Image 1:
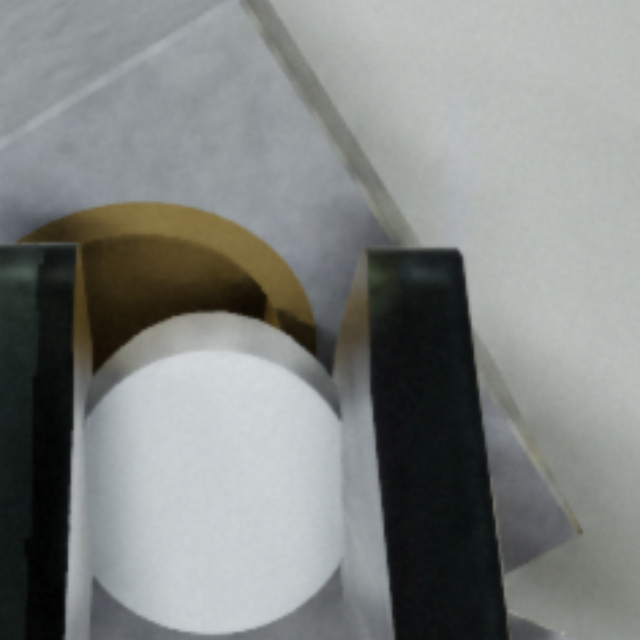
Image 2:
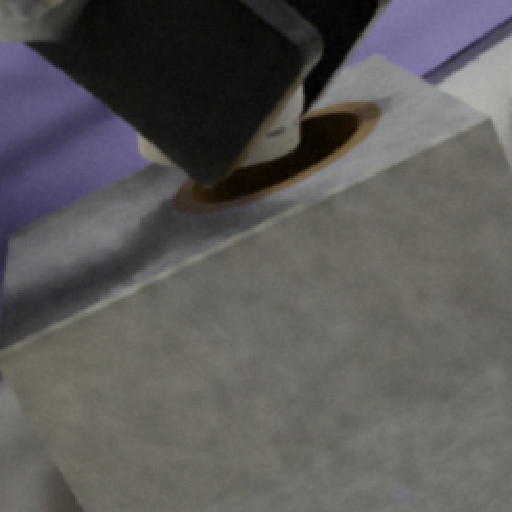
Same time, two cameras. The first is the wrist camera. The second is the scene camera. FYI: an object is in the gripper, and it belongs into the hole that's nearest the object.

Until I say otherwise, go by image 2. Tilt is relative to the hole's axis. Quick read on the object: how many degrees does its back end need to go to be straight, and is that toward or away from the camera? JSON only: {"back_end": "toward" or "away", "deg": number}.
{"back_end": "away", "deg": 4}

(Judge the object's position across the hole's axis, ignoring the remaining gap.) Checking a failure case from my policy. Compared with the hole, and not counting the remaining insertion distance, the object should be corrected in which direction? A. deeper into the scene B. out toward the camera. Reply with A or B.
A

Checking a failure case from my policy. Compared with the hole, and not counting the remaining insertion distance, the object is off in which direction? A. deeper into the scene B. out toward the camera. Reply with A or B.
B

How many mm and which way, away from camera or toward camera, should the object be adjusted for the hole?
3.2 mm away from the camera.

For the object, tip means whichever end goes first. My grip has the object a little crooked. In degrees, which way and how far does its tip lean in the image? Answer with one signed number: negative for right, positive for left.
21°

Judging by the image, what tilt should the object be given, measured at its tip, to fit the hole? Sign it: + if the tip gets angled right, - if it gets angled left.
21°

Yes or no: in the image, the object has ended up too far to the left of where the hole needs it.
Yes

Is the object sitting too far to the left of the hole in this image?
Yes
